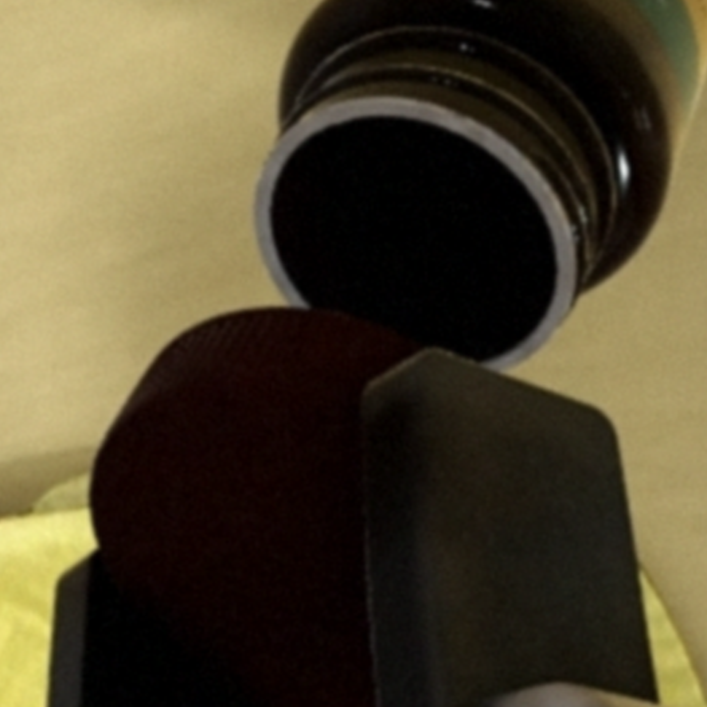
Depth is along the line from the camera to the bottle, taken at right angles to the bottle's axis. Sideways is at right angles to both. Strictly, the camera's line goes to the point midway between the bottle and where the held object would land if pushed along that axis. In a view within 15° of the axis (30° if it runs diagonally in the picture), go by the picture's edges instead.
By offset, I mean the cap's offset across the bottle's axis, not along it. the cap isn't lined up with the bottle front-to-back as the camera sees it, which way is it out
back, away from the camera

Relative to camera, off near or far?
Far

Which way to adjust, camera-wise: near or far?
Near.

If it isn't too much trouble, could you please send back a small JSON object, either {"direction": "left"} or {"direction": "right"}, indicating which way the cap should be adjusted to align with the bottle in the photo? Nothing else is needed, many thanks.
{"direction": "left"}

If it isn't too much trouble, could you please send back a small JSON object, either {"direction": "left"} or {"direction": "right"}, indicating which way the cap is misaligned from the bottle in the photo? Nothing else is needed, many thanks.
{"direction": "right"}
